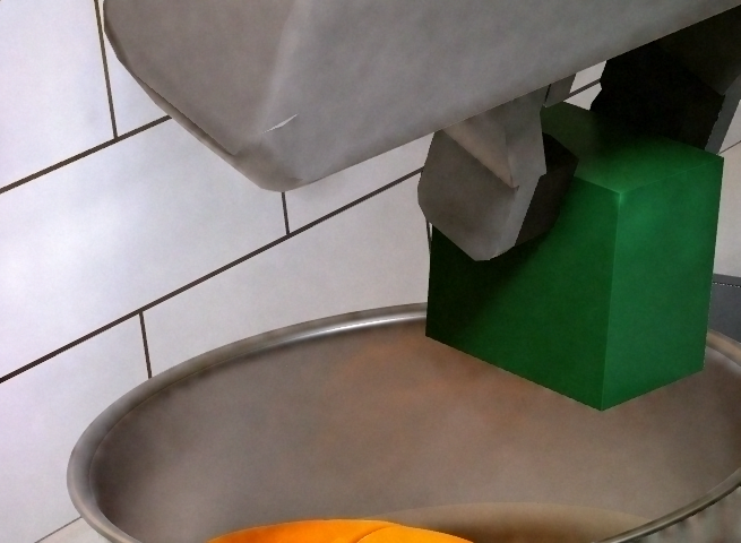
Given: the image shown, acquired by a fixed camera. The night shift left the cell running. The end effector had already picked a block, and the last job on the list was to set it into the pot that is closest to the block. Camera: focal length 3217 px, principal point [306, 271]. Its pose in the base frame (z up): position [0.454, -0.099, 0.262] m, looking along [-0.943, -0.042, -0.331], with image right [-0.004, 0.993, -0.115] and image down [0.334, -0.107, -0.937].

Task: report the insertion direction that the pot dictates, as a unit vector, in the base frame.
[0.00, 0.00, -1.00]
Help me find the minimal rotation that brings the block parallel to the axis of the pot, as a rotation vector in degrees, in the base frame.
[9, -3, 0]
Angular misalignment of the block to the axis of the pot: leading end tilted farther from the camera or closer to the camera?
Farther
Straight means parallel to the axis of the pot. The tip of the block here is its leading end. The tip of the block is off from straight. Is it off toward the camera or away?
away
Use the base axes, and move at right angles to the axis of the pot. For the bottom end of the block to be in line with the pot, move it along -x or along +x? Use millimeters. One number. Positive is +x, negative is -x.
-5.1
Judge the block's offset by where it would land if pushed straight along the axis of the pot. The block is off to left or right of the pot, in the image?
Right
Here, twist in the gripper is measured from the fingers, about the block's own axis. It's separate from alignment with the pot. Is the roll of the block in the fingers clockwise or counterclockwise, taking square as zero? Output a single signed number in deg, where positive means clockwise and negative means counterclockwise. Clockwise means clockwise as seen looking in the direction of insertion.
-0.6
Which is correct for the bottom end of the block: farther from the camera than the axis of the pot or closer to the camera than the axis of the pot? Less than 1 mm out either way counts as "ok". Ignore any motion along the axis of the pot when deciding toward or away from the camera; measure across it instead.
Closer
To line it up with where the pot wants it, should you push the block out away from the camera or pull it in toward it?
Push out
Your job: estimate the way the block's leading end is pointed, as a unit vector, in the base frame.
[-0.05, -0.16, -0.99]
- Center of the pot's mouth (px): [423, 425]
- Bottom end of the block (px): [563, 352]
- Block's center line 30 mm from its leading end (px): [576, 182]
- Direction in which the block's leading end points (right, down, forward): [-0.04, 0.92, 0.38]
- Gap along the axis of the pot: 12.4 mm
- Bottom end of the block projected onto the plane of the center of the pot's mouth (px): [569, 422]
